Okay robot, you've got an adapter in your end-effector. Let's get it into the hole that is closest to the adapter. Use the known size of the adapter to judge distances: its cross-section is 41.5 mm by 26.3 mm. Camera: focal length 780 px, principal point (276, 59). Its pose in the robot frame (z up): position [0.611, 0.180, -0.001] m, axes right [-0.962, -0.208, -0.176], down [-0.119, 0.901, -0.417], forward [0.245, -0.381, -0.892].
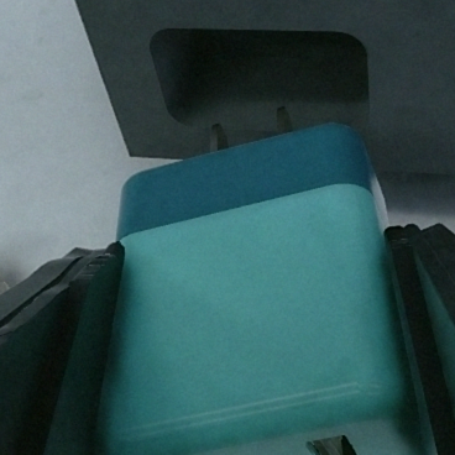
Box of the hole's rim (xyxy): [143, 27, 370, 135]
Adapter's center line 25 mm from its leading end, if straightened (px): (222, 231)
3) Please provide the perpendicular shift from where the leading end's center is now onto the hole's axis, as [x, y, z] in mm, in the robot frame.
[0.2, 0.0, 0.0]
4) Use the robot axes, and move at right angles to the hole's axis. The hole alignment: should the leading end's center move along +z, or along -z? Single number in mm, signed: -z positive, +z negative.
0.0
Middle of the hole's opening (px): (260, 83)
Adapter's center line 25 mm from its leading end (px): (257, 232)
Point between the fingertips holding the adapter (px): (252, 234)
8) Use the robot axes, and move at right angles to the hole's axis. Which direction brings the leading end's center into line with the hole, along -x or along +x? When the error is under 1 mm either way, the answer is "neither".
neither
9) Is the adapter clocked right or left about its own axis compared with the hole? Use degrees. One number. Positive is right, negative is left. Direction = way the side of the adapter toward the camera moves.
-11
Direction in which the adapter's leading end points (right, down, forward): [-0.06, -0.67, 0.74]
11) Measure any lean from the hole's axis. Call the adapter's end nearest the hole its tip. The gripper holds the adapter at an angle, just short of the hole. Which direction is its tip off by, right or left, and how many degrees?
Left, 13 degrees
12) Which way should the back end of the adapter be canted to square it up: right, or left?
It should be canted left.
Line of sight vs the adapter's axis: 47 degrees
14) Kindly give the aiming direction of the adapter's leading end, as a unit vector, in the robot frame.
[0.32, -0.87, -0.37]
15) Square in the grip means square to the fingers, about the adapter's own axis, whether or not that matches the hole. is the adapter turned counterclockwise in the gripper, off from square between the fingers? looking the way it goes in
yes
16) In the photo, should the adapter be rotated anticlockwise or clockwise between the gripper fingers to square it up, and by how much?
It should be rotated 10° clockwise between the fingers.
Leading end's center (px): (251, 121)
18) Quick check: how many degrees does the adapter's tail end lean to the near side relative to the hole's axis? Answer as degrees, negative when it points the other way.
3
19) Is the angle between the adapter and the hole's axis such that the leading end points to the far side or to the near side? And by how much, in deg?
3 degrees to the far side
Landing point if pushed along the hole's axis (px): (261, 83)
